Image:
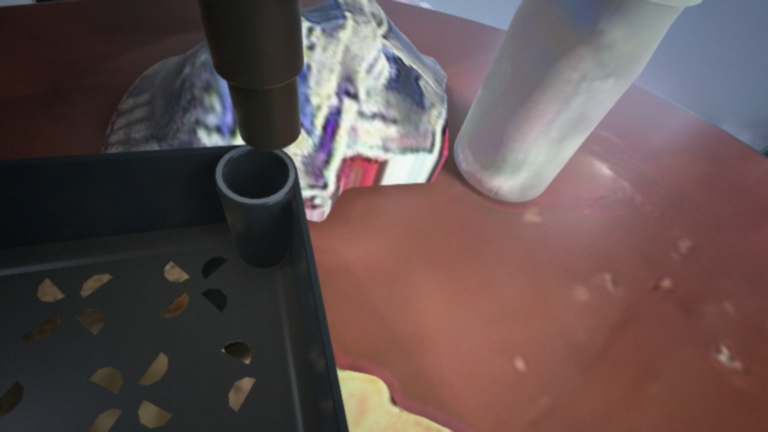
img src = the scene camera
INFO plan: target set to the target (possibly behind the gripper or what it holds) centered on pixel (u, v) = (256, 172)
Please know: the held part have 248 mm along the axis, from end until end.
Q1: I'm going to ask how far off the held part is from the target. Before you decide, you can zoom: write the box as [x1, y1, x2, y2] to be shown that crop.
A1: [200, 0, 420, 220]
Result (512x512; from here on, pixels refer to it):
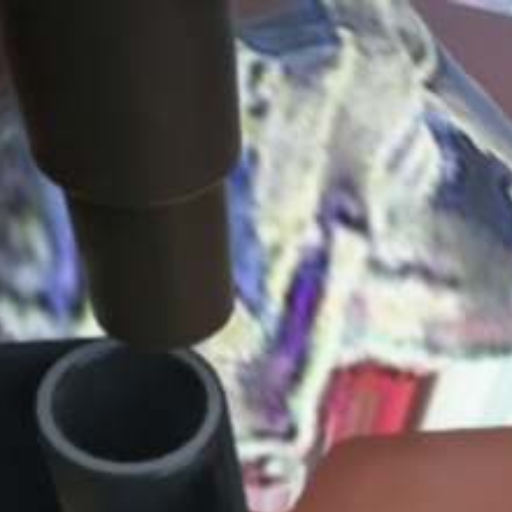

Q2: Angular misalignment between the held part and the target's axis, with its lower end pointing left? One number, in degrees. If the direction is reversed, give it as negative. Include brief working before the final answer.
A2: Lower end at (165, 306)
20 mm back along its center line: (134, 114)
If it were straight, that would be at (154, 126)
The difference has a component of 18.8 px left
At about 13.06 px/mm, that's 18.8 / 13.06 = 1.4 mm
Its tail end leans asin(1.4 / 20) = 4° that way, so its lower end points right
Final answer: -4

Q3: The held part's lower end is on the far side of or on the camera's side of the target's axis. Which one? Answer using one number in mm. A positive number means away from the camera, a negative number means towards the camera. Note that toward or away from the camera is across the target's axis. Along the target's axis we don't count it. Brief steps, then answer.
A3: Lower end at (165, 306), target at (131, 401)
Gap along the axis ≈ 5.7 mm
Pushed straight in, it lands at (167, 346)
Its miss has a component of 53.8 px away from the camera
Scale that way ≈ 7.67 px/mm
Offset = 53.8 / 7.67 = 7.0 mm
Final answer: 7.0

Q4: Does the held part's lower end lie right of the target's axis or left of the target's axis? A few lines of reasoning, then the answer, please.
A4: Lower end at (165, 306), target at (131, 401)
Gap along the axis ≈ 5.7 mm
Pushed straight in, it lands at (167, 346)
Its miss has a component of 41.5 px right
Scale that way ≈ 10.39 px/mm
Offset = 41.5 / 10.39 = 4.0 mm
Final answer: Right

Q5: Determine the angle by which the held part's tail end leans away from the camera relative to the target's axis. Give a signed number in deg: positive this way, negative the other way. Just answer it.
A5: 5

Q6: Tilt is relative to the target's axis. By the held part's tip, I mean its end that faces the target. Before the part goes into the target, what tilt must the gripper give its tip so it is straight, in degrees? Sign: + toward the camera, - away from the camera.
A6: -5°

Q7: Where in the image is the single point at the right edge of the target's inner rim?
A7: (205, 397)

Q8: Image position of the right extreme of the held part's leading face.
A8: (236, 300)

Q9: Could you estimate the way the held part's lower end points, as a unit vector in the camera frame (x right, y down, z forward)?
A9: [-0.10, 0.60, 0.79]

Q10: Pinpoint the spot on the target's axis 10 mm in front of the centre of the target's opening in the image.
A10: (122, 330)
